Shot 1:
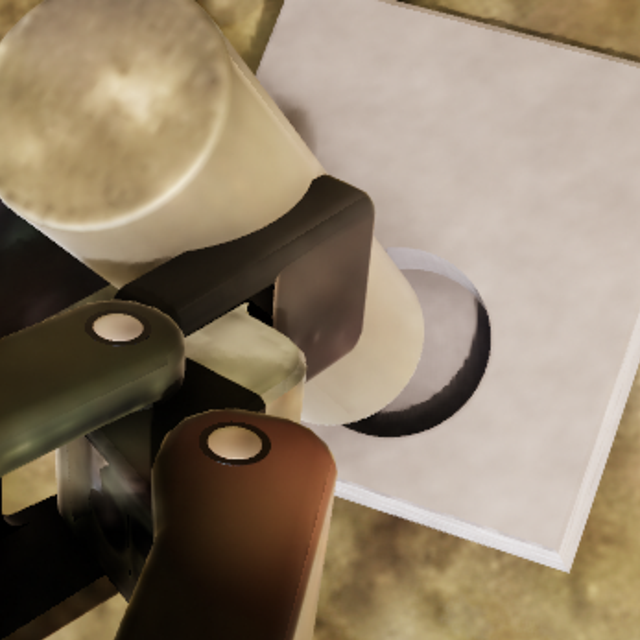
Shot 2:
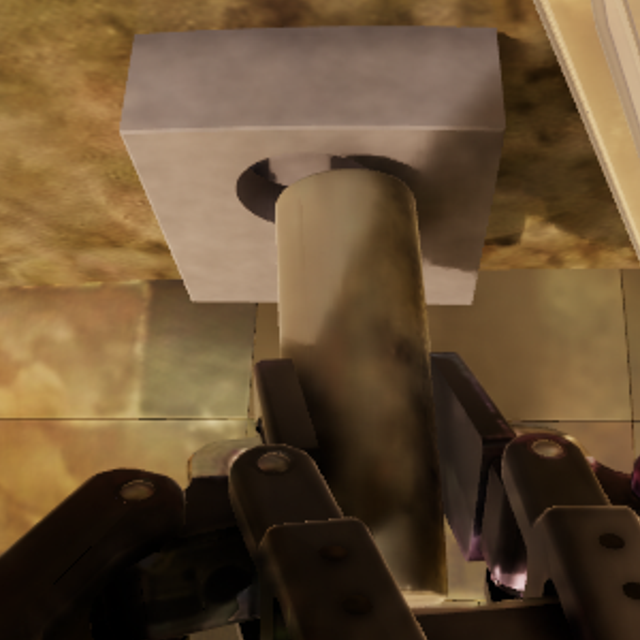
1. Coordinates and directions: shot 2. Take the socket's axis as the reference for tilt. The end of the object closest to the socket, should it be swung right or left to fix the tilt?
It should be swung right.

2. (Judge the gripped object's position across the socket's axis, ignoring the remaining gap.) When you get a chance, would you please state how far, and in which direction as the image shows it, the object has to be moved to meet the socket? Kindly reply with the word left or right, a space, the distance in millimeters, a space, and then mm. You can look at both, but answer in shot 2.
left 6.9 mm

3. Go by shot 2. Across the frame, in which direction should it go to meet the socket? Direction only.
left

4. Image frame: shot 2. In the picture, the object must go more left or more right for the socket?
More left

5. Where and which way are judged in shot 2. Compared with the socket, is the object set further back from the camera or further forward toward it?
Further forward
